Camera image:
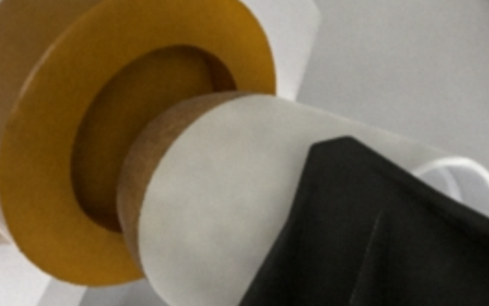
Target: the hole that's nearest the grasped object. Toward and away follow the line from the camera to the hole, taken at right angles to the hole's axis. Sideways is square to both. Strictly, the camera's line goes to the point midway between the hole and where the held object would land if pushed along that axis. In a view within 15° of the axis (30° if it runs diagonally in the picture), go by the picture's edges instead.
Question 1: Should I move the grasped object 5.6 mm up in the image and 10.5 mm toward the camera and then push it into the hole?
Not yet. Swing the grasped object's tail end 12° away from the camera, pivoting on its leading end. Then make that move, and guide it straight in.
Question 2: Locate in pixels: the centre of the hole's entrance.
[165, 142]
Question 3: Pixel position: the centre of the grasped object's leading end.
[201, 181]
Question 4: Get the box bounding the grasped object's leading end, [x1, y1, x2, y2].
[115, 94, 271, 264]
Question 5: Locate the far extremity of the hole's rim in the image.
[218, 177]
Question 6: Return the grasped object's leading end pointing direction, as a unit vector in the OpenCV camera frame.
[-0.65, -0.27, 0.71]
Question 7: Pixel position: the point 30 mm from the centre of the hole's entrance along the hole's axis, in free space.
[212, 171]
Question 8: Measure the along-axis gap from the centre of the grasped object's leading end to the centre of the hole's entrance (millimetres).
19.1 mm
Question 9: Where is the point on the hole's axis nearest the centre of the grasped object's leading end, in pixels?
[194, 160]
